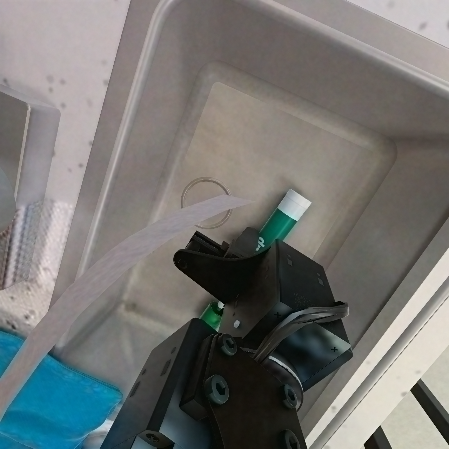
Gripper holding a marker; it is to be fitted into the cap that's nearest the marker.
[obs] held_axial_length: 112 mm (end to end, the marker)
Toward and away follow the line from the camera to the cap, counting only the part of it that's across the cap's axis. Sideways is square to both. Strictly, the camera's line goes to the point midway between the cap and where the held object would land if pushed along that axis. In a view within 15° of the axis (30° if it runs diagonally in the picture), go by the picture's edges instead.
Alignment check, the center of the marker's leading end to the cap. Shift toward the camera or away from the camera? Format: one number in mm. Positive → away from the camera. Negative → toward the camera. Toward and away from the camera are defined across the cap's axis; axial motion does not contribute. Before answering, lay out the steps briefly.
Leading end at (217, 309), cap at (218, 309)
Gap along the axis ≈ 0.7 mm
Pushed straight in, it lands at (217, 309)
Its miss has a component of 1.4 px toward the camera
Scale that way ≈ 0.67 px/mm
Offset = 1.4 / 0.67 = 2.1 mm
Answer: 2.1
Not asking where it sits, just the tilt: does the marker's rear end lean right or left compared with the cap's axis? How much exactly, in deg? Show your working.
Leading end at (217, 309)
50 mm back along its center line: (251, 263)
If it were straight, that would be at (251, 263)
The difference has a component of 0.2 px right
At about 1.32 px/mm, that's 0.2 / 1.32 = 0.2 mm
Its rear end leans asin(0.2 / 50) = 0° that way
Answer: 0°
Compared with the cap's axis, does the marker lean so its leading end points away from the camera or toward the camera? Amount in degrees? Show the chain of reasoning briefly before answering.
If it were straight, the marker would be seen about 58° from end-on
It's seen about 57° from end-on
Its rear end leans 58 - 57 = 1° toward the camera, so its leading end points away from the camera
Answer: Away, 1°
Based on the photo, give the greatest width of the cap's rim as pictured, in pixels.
17 px
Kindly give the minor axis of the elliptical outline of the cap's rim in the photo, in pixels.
9 px
